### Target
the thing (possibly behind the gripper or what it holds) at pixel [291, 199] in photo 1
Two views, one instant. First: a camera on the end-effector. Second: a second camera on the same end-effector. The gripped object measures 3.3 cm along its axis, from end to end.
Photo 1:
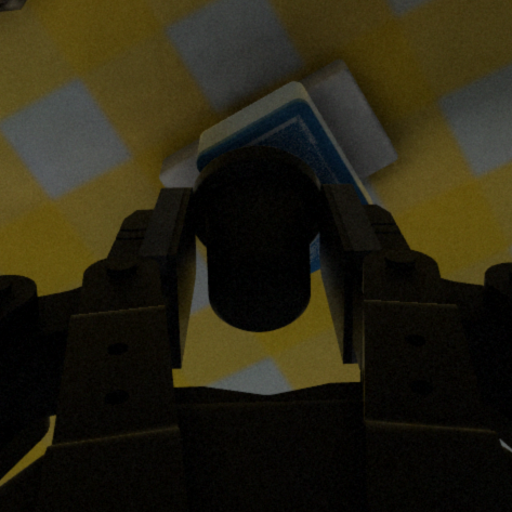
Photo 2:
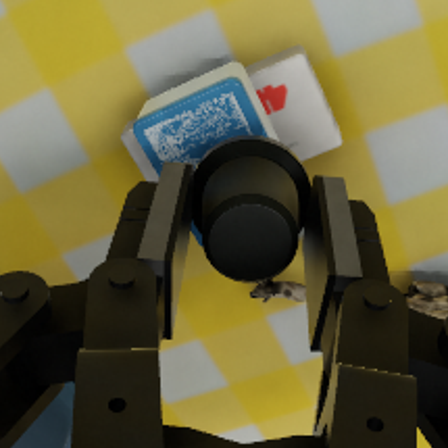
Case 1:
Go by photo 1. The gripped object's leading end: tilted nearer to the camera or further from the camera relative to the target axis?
Nearer

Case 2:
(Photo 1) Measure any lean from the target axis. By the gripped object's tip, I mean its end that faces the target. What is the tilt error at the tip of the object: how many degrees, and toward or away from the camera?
9.9° toward the camera

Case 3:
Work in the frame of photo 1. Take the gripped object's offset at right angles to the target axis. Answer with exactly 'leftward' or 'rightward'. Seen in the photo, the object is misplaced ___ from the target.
leftward

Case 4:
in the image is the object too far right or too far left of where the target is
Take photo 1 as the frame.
too far left

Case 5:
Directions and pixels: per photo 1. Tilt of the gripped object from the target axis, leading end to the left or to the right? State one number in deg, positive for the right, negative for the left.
+1.3

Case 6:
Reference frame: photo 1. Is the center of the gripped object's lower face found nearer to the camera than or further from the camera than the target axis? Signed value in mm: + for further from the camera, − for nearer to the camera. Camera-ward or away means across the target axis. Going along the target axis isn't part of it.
-4

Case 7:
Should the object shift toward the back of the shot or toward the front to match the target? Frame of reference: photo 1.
Toward the back
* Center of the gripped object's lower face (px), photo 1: (257, 198)
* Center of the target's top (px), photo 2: (218, 170)
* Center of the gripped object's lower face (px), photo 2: (249, 192)
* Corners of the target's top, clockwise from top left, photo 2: (127, 125), (237, 75), (305, 214), (202, 253)
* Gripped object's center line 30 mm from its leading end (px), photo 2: (250, 237)
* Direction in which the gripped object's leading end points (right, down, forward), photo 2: [0.00, -0.36, 0.93]
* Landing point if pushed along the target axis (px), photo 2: (250, 183)
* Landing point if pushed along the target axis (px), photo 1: (256, 189)
